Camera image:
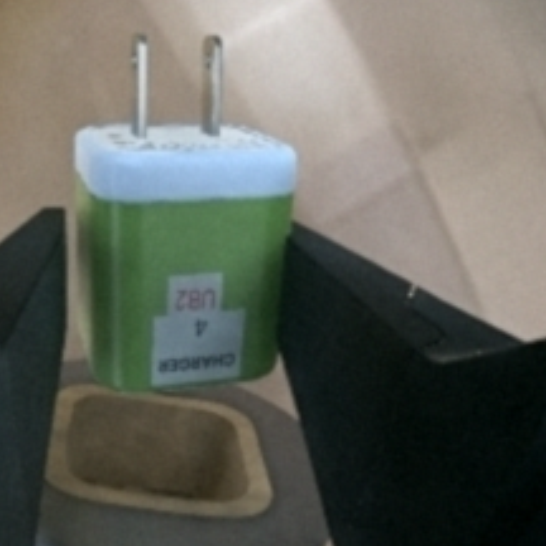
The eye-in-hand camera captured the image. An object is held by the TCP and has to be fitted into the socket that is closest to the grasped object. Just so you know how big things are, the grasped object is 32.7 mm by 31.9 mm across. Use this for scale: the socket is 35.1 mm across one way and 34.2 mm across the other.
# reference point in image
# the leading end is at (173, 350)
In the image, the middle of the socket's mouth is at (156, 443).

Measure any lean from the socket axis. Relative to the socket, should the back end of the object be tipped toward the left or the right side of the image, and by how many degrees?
Toward the right side, 8 degrees
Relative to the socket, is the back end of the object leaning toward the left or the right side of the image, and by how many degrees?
Toward the left side, 8 degrees
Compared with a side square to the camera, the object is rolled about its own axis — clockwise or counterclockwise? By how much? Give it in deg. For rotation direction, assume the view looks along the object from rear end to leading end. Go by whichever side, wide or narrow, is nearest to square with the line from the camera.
16 degrees counterclockwise
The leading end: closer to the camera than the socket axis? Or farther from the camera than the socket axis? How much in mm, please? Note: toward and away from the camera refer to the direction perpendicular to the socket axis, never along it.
0.4 mm closer
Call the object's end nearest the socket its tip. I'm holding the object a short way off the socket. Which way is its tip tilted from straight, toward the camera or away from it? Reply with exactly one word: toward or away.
away
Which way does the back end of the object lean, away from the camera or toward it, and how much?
Toward the camera, 4 degrees.
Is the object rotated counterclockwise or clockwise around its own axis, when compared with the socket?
Counterclockwise
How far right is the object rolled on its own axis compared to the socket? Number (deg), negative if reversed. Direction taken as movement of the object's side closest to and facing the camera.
+13
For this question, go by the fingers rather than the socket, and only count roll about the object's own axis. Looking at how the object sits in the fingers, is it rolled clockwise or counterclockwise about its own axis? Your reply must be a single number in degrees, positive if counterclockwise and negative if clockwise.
+12
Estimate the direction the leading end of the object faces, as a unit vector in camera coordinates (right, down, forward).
[0.00, 0.96, 0.28]
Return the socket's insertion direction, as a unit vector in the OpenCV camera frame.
[-0.16, 0.96, 0.23]
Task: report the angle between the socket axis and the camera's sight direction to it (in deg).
58
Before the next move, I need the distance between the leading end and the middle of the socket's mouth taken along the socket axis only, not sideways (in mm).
20.6
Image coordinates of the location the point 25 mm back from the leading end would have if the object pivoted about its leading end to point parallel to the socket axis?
(199, 219)
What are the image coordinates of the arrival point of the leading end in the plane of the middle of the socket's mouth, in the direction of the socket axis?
(152, 444)
